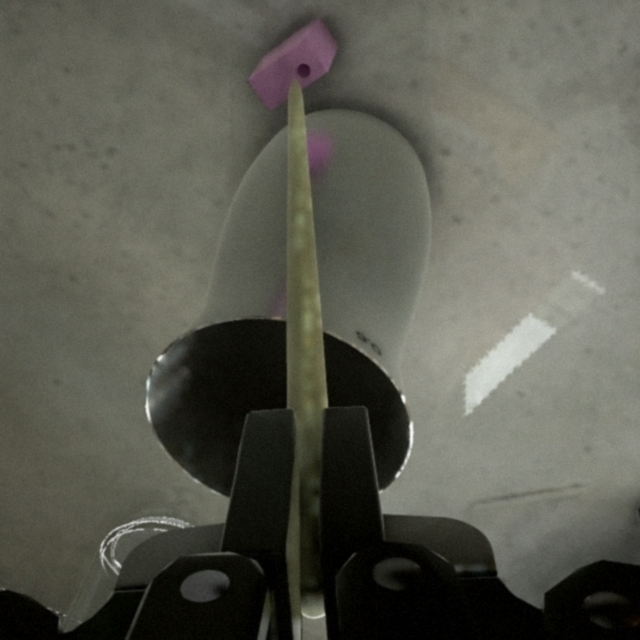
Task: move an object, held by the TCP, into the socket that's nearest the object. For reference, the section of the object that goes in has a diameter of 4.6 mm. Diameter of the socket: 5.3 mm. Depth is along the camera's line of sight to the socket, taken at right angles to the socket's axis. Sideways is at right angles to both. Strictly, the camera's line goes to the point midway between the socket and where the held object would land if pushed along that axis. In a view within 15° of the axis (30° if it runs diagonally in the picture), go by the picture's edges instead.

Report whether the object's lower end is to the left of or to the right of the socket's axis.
Left
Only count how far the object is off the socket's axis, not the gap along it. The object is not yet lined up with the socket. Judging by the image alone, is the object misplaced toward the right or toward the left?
Toward the left
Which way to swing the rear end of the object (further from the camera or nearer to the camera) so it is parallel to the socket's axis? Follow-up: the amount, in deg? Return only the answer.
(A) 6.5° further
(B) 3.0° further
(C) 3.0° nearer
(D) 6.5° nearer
A
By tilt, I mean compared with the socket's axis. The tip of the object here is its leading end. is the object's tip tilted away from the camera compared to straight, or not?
yes
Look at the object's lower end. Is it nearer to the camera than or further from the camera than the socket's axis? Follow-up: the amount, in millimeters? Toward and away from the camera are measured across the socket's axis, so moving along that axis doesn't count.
3 mm further
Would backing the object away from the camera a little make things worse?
Yes
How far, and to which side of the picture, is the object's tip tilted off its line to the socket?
8.7° to the left
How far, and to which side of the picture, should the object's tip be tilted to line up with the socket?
8.7° to the right
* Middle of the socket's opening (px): (303, 70)
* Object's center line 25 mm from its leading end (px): (295, 103)
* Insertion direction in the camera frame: [0.15, -0.59, 0.79]
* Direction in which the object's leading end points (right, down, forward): [-0.04, -0.57, 0.82]
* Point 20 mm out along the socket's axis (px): (294, 88)
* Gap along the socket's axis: 6 mm
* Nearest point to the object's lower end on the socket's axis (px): (301, 75)
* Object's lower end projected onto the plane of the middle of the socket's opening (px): (297, 76)
